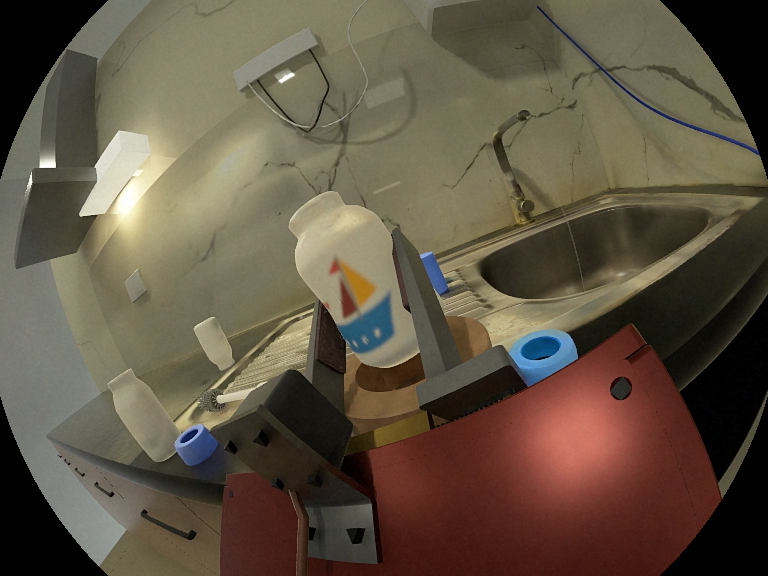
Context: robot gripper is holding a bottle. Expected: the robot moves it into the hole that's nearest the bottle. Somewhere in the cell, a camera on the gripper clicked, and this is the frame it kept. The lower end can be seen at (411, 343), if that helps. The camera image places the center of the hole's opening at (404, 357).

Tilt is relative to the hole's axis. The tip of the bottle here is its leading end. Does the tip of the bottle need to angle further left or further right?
Further left
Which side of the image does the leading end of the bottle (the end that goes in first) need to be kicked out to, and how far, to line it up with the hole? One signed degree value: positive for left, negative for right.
13°
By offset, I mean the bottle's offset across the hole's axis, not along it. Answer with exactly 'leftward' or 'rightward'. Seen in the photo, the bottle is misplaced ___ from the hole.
rightward
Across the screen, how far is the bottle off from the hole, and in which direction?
7.0 mm to the right
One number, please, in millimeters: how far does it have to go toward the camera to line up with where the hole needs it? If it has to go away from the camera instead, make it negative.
+3.6 mm
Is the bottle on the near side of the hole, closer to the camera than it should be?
No
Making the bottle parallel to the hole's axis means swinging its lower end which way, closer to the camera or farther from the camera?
Farther
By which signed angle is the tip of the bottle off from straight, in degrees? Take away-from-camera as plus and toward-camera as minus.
-5°
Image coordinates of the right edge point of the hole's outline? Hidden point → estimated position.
(452, 335)
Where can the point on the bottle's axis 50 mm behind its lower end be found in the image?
(358, 273)
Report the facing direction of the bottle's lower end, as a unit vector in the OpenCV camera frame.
[0.59, 0.80, 0.12]
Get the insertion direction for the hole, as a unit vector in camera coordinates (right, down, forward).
[0.39, 0.90, 0.20]
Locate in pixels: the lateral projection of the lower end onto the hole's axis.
(401, 350)
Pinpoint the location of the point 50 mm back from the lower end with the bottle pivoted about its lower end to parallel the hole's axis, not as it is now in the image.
(377, 263)
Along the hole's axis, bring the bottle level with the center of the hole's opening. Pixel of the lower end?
(414, 349)
